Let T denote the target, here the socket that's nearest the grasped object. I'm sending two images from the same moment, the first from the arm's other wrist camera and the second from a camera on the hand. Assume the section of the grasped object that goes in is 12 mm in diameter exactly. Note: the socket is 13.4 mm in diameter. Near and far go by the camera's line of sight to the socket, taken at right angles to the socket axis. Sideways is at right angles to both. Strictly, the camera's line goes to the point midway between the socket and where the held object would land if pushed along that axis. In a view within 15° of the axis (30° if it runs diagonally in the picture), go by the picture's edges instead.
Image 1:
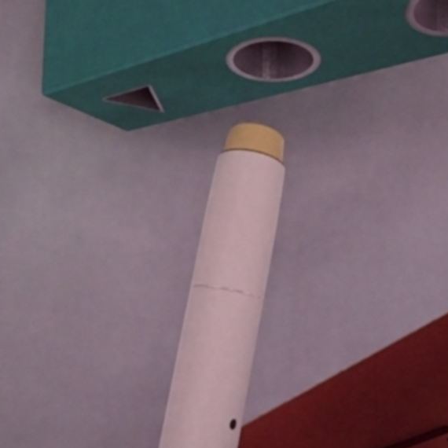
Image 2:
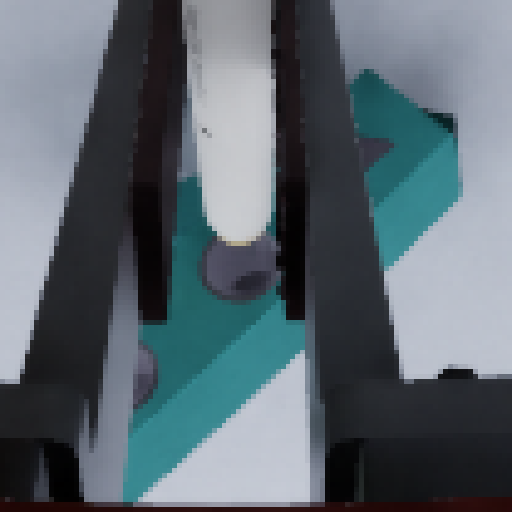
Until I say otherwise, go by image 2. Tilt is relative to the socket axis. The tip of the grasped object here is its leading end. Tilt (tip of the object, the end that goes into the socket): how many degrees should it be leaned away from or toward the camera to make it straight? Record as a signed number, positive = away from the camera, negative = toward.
-6°

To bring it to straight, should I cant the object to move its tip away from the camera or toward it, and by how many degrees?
Tip toward the camera, 6°

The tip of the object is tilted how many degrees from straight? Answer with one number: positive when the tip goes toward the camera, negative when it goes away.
-6°

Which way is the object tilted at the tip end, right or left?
Left

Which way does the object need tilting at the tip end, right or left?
Right

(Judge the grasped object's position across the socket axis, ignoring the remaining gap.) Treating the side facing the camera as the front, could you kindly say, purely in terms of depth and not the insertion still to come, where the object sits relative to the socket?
Behind it

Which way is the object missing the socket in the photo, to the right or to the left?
It's missing it to the right.
